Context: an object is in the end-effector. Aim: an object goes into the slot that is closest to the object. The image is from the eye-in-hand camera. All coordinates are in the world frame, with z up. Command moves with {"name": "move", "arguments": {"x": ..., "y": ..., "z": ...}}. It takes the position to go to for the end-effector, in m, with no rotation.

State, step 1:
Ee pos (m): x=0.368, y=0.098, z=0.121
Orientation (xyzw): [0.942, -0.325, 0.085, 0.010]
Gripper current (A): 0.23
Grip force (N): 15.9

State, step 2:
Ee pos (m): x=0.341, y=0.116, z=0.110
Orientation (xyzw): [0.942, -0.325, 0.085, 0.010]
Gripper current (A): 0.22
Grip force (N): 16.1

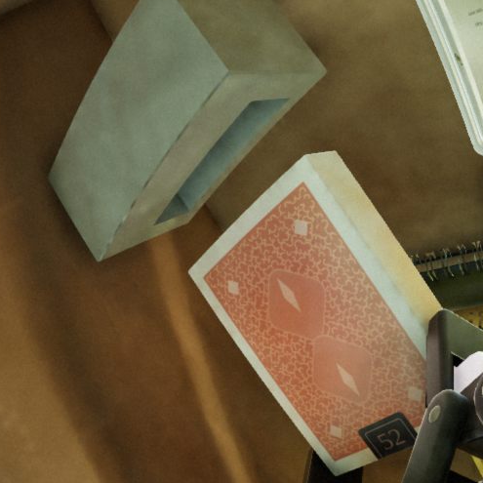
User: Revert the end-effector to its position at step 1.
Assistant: {"name": "move", "arguments": {"x": 0.368, "y": 0.098, "z": 0.121}}
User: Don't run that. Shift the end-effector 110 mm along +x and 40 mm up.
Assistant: {"name": "move", "arguments": {"x": 0.451, "y": 0.116, "z": 0.150}}
